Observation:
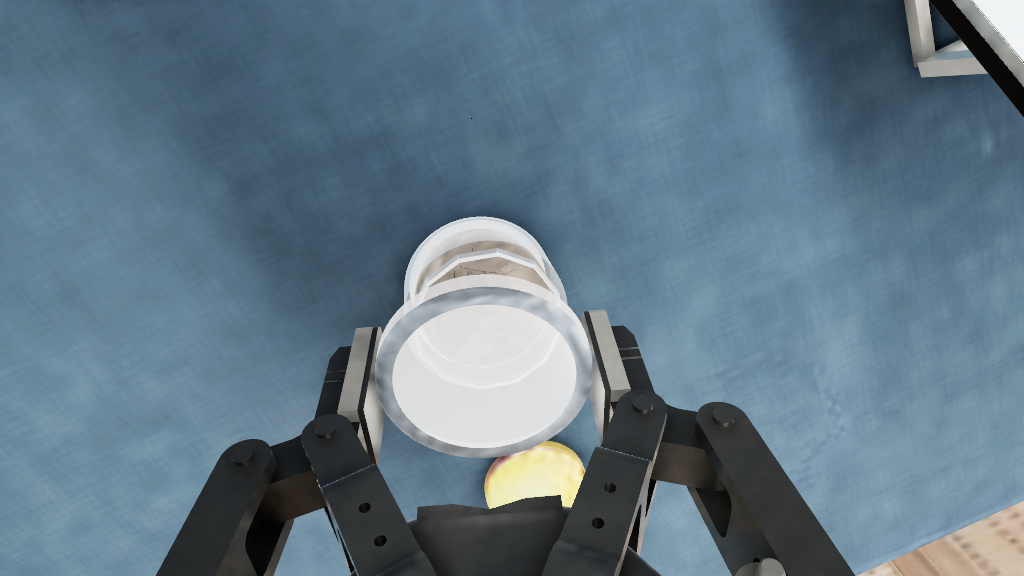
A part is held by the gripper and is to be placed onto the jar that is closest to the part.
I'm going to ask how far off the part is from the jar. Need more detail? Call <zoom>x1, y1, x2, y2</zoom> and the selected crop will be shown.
<zoom>240, 50, 730, 540</zoom>
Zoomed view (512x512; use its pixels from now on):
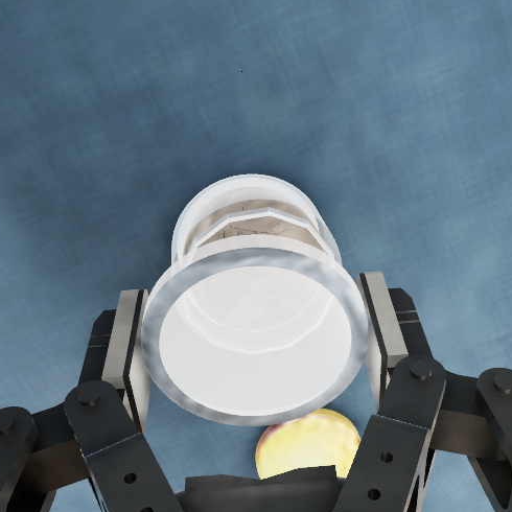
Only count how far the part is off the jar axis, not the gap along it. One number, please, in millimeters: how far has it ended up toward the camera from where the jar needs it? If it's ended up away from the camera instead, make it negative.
+11.1 mm
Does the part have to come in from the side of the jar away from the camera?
No
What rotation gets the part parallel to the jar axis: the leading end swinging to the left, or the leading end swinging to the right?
left
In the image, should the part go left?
No
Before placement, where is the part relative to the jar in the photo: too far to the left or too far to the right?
It's too far to the left.
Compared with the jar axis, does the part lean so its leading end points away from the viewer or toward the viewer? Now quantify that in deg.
6.4° toward
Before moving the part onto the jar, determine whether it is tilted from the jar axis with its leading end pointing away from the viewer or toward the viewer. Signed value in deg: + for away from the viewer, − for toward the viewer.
-6.4
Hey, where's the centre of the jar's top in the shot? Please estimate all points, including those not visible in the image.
(259, 286)
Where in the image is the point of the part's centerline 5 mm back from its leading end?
(255, 341)
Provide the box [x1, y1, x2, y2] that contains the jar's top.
[178, 211, 337, 355]
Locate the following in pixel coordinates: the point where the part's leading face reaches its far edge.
(276, 408)
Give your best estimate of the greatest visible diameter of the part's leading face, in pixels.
222
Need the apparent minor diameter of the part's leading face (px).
175
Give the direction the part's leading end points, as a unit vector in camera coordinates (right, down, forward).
[-0.07, -0.52, 0.85]
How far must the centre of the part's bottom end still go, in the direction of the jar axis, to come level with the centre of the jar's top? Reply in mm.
45.1 mm
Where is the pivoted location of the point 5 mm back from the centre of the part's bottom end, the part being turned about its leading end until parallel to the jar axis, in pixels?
(257, 339)
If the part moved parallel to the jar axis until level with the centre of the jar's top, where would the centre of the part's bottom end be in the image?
(240, 261)
